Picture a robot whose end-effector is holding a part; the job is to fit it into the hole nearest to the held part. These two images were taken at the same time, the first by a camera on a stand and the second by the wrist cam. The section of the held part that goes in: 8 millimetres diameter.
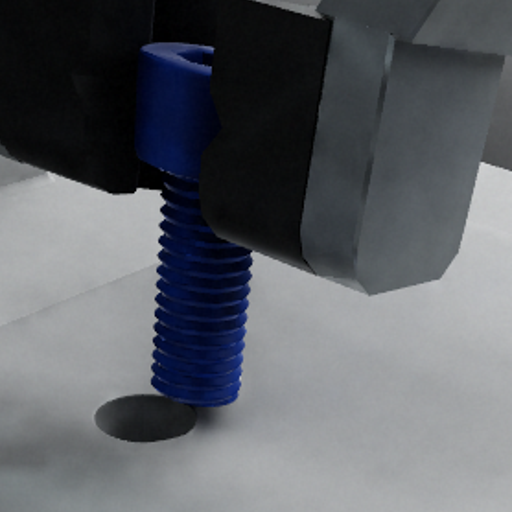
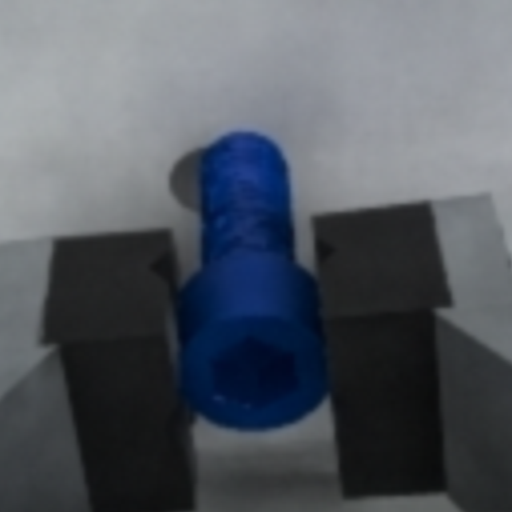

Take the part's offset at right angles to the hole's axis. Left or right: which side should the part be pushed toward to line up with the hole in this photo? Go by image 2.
left
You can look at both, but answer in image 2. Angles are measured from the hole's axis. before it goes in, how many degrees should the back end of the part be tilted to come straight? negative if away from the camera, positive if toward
-7°
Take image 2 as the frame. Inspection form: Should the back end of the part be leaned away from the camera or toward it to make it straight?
The back end should be leaned 7° away from the camera.
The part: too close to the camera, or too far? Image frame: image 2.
Too close
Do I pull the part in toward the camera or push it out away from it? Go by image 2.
Push it out away from the camera, 3.9 mm.
